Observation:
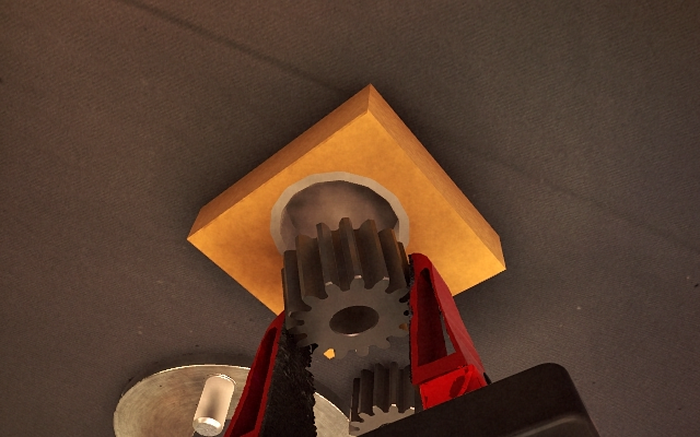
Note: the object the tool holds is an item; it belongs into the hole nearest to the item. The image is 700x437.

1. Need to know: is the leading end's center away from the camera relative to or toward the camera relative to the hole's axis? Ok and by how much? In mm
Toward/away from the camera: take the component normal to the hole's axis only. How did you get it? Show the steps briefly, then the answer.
Leading end at (343,261), hole at (339,231)
Gap along the axis ≈ 16.7 mm
Pushed straight in, it lands at (346,231)
Its miss has a component of 0.7 px toward the camera
Scale that way ≈ 2.16 px/mm
Offset = 0.7 / 2.16 = 0.3 mm
So: toward, 0.3 mm
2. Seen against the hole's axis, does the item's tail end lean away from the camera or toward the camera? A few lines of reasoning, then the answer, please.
Leading end at (343,261)
20 mm back along its center line: (351,307)
If it were straight, that would be at (337,302)
The difference has a component of 5.0 px away from the camera
At about 2.26 px/mm, that's 5.0 / 2.26 = 2.2 mm
Its tail end leans asin(2.2 / 20) = 6° that way, so its leading end points toward the camera
So: away
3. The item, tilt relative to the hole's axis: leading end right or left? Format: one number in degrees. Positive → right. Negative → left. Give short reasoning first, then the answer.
Leading end at (343,261)
20 mm back along its center line: (351,307)
If it were straight, that would be at (337,302)
The difference has a component of 14.5 px right
At about 3.15 px/mm, that's 14.5 / 3.15 = 4.6 mm
Its tail end leans asin(4.6 / 20) = 13° that way, so its leading end points left
So: -13
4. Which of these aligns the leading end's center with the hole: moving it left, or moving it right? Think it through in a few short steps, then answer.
Leading end at (343,261), hole at (339,231)
Gap along the axis ≈ 16.7 mm
Pushed straight in, it lands at (346,231)
Its miss has a component of 7.2 px right
Scale that way ≈ 2.74 px/mm
Offset = 7.2 / 2.74 = 2.6 mm
So: left
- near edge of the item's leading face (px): (351,216)
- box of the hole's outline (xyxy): [280, 180, 399, 276]
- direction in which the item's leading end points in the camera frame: [-0.15, -0.69, 0.71]
